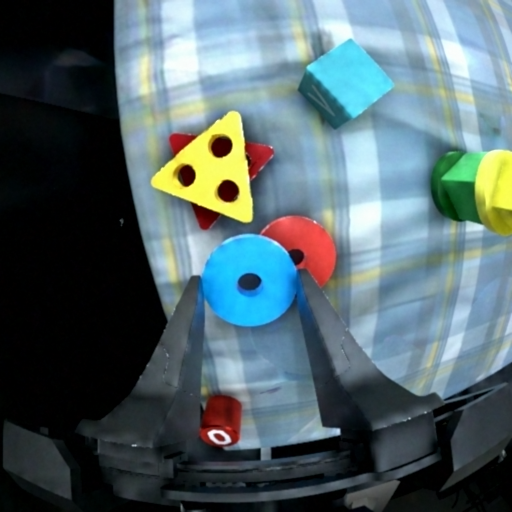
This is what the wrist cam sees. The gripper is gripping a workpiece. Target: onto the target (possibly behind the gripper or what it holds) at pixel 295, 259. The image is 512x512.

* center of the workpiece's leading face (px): (249, 279)
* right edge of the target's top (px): (336, 253)
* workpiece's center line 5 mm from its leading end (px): (249, 283)
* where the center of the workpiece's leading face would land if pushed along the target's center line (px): (250, 270)
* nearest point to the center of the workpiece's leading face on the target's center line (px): (298, 267)
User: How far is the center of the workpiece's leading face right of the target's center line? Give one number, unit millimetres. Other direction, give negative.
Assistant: -24.0
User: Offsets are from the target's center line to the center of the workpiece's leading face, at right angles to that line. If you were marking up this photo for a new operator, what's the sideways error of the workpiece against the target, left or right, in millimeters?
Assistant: Left, 24.0 mm
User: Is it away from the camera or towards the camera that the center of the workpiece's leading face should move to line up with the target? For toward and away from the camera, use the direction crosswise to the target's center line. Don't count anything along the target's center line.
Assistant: towards
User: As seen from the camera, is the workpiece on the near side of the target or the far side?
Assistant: far
